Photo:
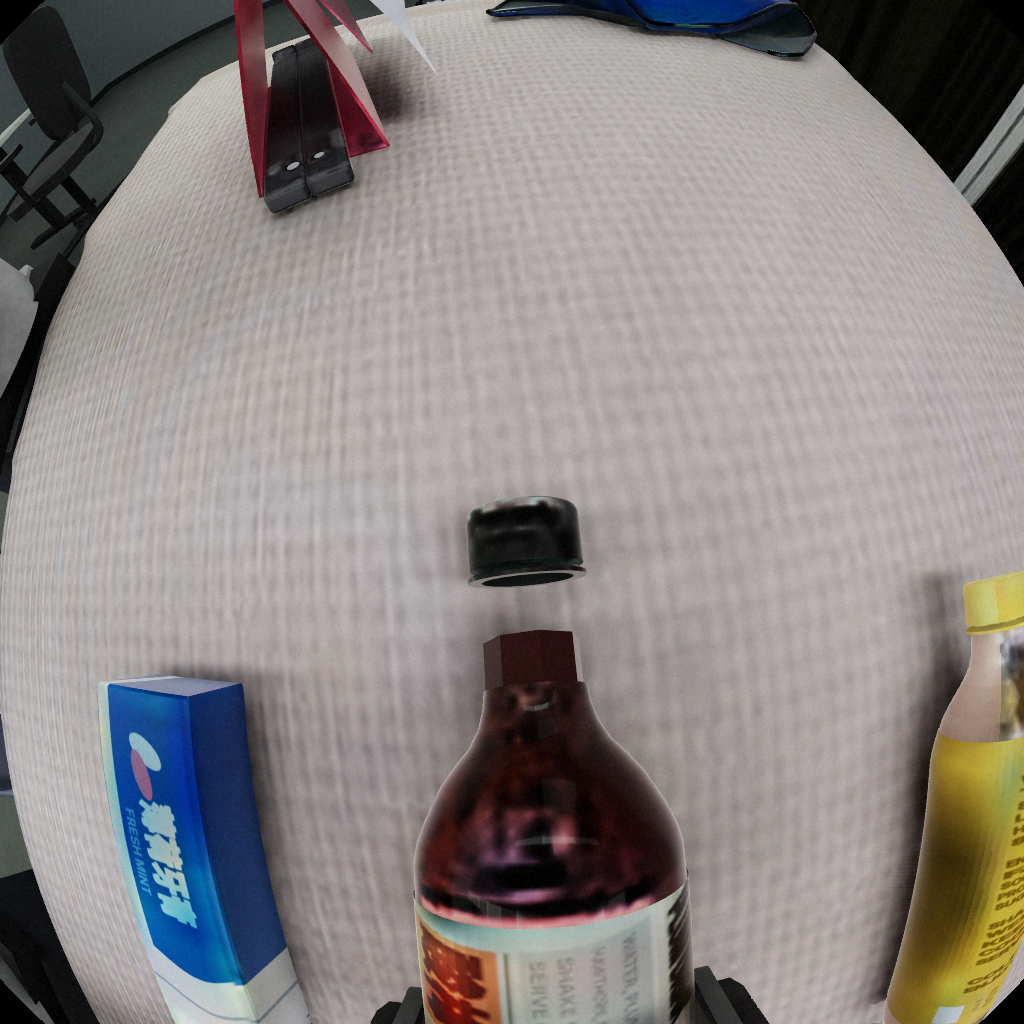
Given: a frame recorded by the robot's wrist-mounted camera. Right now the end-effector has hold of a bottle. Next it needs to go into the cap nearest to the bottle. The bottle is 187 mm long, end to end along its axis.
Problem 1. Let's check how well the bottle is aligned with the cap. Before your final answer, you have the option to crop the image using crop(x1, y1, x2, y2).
crop(290, 520, 730, 960)
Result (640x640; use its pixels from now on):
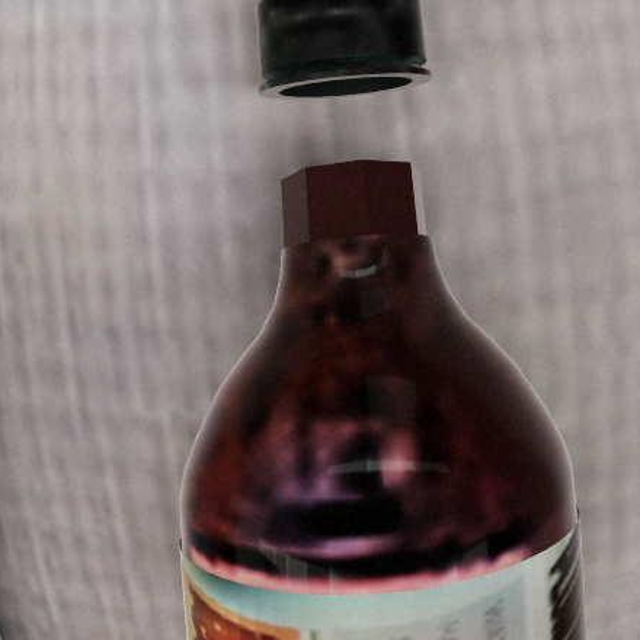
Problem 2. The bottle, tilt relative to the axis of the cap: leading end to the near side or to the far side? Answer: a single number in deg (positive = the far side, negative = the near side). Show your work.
If it were straight, the bottle would be seen about 90° from end-on
It's seen about 77° from end-on
Its back end leans 90 - 77 = 13° to the near side, so its leading end points to the far side
Answer: 13
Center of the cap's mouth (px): [346, 87]
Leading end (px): [351, 176]
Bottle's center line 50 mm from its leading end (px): [374, 468]
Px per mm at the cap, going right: 5.9
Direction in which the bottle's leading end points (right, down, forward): [-0.07, -0.87, 0.48]
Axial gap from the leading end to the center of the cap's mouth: 15.2 mm
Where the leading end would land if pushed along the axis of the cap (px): [343, 89]
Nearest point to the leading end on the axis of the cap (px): [354, 176]
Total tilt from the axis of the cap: 14 deg
